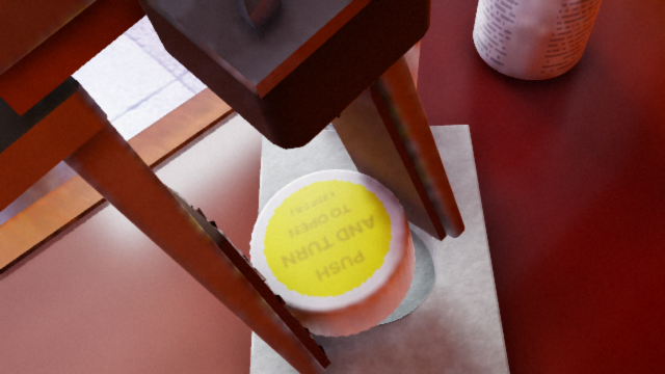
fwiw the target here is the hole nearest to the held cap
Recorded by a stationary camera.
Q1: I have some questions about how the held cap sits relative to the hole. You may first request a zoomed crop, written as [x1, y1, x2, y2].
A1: [220, 54, 540, 374]
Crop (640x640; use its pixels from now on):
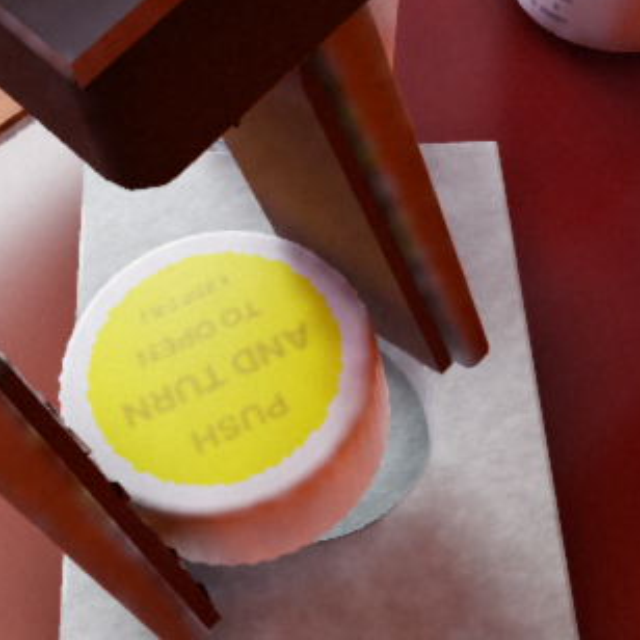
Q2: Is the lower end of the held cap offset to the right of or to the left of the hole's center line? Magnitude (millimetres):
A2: Left, 6.7 mm
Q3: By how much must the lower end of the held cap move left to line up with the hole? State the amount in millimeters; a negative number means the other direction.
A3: -6.7
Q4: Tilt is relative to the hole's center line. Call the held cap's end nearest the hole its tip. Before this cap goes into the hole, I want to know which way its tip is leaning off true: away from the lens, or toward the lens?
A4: Away from the lens
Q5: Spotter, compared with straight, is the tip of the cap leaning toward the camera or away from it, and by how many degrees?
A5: Away from the camera, 2.9°
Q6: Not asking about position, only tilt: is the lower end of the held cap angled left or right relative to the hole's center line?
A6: Right
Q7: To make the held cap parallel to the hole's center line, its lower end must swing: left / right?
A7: Left
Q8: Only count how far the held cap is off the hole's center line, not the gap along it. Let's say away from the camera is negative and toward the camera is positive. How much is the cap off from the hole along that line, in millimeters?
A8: +10.7 mm
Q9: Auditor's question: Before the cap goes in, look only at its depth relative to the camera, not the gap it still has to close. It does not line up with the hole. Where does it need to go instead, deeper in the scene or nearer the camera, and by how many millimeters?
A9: Deeper in the scene, 10.7 mm
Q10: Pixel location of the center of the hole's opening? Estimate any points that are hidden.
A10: (289, 407)
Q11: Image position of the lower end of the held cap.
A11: (238, 418)
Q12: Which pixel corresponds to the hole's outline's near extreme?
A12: (295, 543)
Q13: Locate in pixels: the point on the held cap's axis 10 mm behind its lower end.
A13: (221, 382)
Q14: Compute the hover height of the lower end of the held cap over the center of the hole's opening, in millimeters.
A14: 17.4 mm
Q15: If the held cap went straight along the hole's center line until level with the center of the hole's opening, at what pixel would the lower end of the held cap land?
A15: (242, 480)
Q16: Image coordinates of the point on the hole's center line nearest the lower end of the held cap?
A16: (288, 341)
